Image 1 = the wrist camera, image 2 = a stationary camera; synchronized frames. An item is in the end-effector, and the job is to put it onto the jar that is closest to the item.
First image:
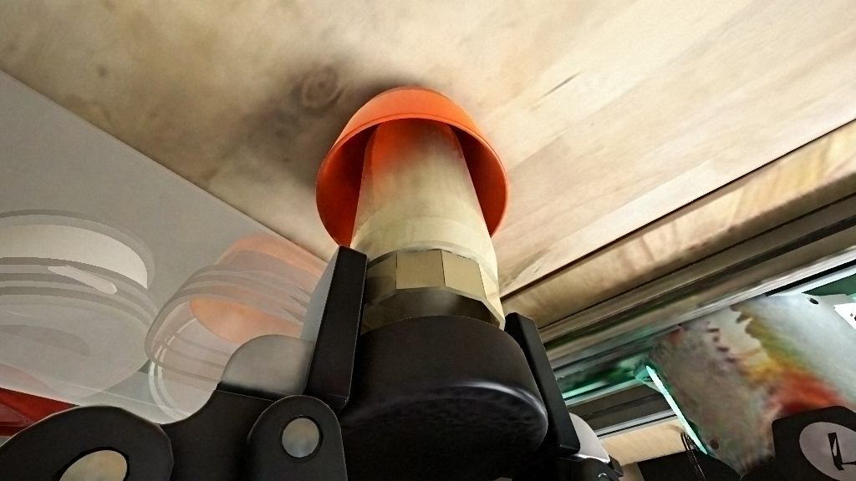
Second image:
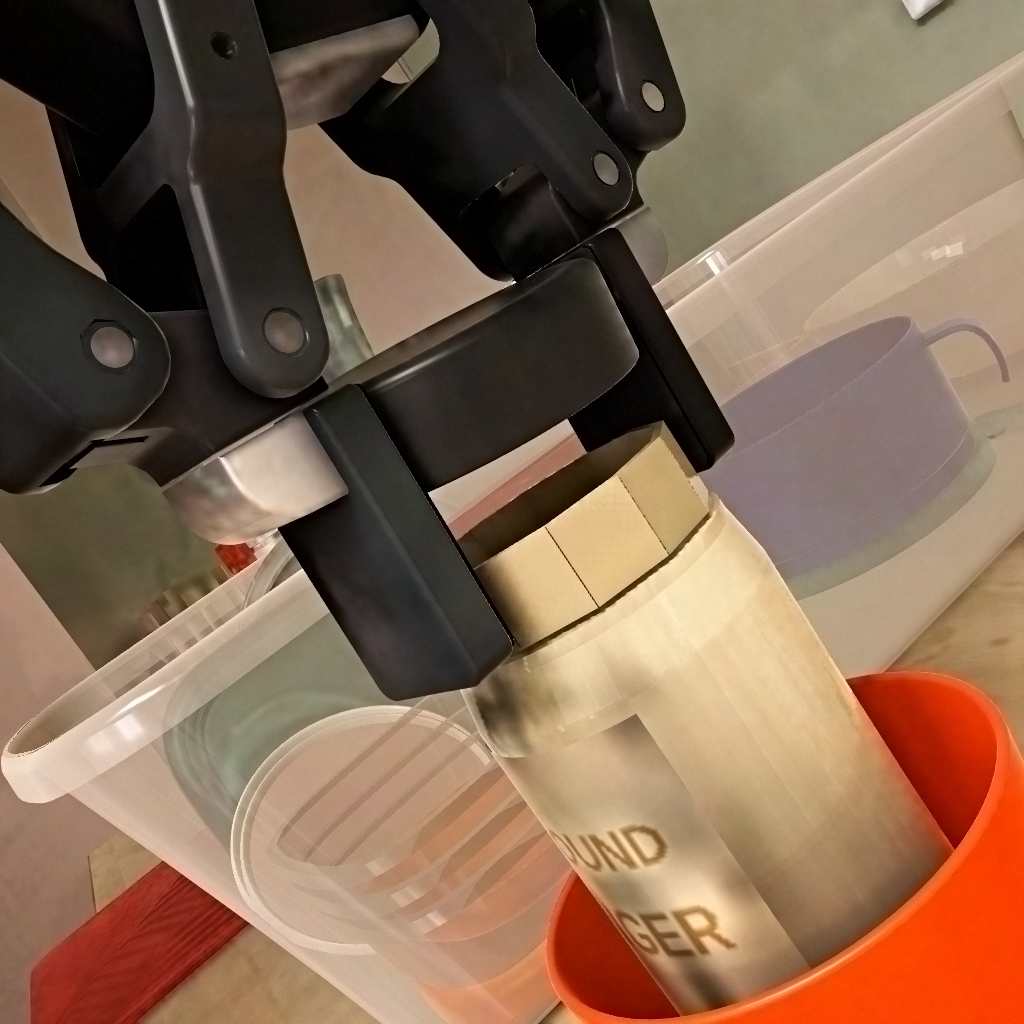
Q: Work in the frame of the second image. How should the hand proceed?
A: Tilt the item's rear end 5.4° to the left and 4.8° further from the camera, pivoting on its leading end. Then slide it straight on.
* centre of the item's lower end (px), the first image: [426, 384]
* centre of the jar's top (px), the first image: [425, 339]
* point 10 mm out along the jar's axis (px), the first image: [427, 375]
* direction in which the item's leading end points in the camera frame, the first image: [-0.10, -0.57, 0.82]
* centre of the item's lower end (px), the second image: [481, 436]
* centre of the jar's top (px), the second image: [531, 506]
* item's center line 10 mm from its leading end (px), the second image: [446, 371]
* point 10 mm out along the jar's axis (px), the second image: [491, 446]
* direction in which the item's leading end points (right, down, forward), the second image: [0.47, 0.86, 0.21]
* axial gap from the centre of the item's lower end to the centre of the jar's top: 12.0 mm
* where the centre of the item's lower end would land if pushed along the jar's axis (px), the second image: [529, 507]
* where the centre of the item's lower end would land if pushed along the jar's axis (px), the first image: [424, 340]
